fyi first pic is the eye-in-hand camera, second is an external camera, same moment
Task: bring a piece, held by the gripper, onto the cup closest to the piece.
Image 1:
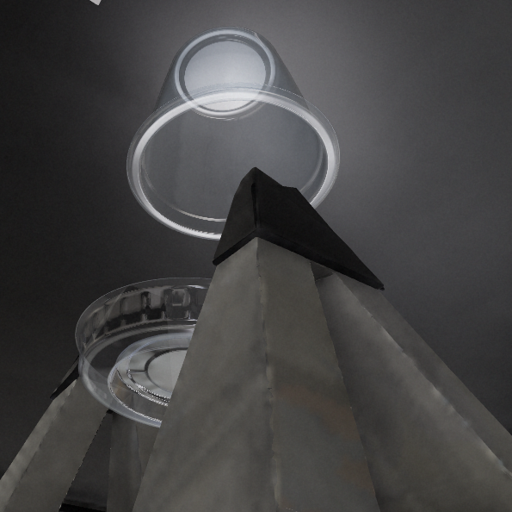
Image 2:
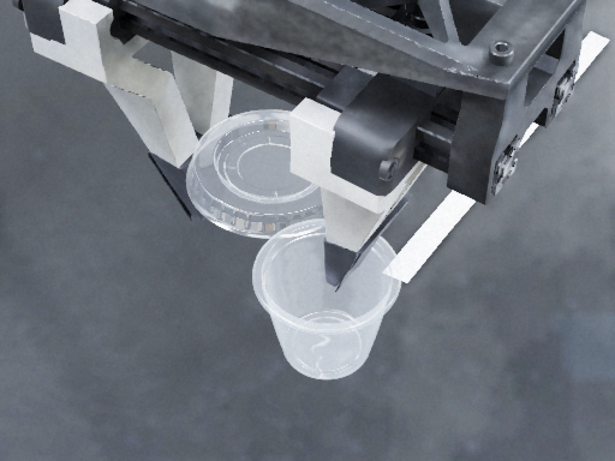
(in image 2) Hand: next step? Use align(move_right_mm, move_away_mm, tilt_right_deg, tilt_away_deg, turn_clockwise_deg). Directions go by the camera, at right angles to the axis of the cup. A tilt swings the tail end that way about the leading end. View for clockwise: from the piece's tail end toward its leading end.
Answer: align(15.3, -7.0, -2, -3, 0)
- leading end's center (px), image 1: [197, 352]
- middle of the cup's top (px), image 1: [231, 176]
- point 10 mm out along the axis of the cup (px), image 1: [233, 212]
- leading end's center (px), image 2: [271, 178]
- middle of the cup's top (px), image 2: [327, 271]
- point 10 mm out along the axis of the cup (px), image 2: [327, 249]
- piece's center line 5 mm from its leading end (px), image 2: [271, 165]
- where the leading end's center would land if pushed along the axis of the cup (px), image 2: [274, 254]
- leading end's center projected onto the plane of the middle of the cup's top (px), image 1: [196, 224]
